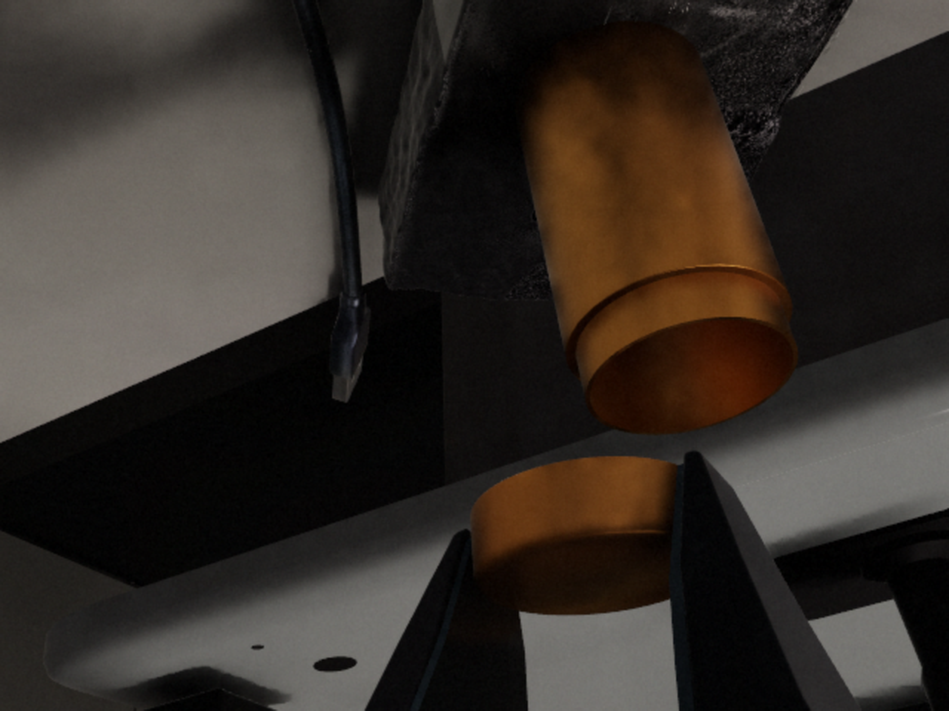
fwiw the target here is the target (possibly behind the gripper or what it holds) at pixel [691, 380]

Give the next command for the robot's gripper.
Swing the gripped lid's back end 4° right, pivoting on its leading end. Shift the gripped lid 18.1 mm right and 3.9 mm toward the camera. Then slide it straight on.
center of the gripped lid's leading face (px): [588, 508]
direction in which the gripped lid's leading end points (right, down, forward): [-0.06, -0.85, 0.53]
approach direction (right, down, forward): [-0.12, -0.82, 0.56]
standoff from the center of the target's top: 14.1 mm
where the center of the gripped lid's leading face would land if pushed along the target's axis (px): [571, 422]
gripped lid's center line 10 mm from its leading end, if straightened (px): [602, 575]
